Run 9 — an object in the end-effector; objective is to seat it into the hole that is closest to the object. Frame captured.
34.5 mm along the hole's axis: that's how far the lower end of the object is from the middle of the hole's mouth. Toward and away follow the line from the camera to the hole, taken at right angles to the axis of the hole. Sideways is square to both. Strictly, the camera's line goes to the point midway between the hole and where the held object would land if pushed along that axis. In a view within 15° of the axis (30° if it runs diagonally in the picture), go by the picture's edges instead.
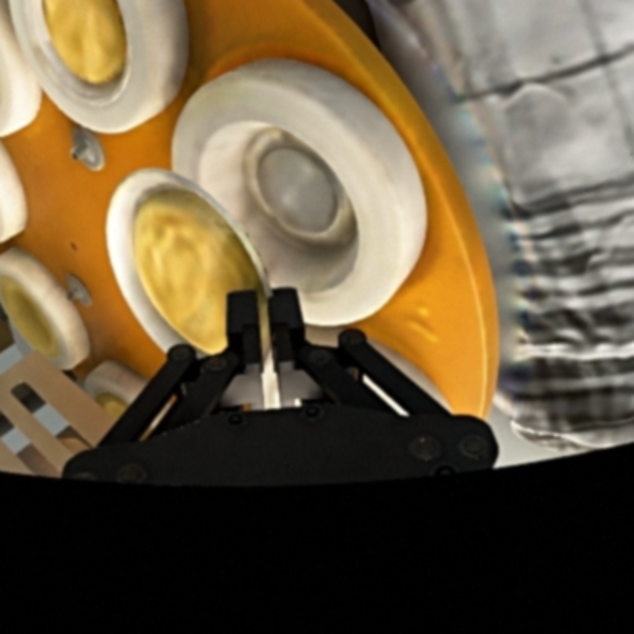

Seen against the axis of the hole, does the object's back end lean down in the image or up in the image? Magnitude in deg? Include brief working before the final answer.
Leading end at x=212, y=263
10 mm back along its center line: x=191, y=276
If it were straight, that would be at x=192, y=279
The difference has a component of 2.9 px up in the image
At about 3.14 px/mm, that's 2.9 / 3.14 = 0.9 mm
Its back end leans asin(0.9 / 10) = 5° that way, so its leading end points down in the image
So: 5° up
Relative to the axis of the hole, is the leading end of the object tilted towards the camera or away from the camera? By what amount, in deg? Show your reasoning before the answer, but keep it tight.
If it were straight, the object would be seen about 56° from end-on
It's seen about 53° from end-on
Its back end leans 56 - 53 = 3° towards the camera, so its leading end points away from the camera
So: 3° away
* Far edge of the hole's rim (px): x=229, y=247
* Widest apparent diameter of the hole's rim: 193 px
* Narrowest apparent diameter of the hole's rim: 127 px
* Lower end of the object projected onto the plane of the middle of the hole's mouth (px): x=275, y=214
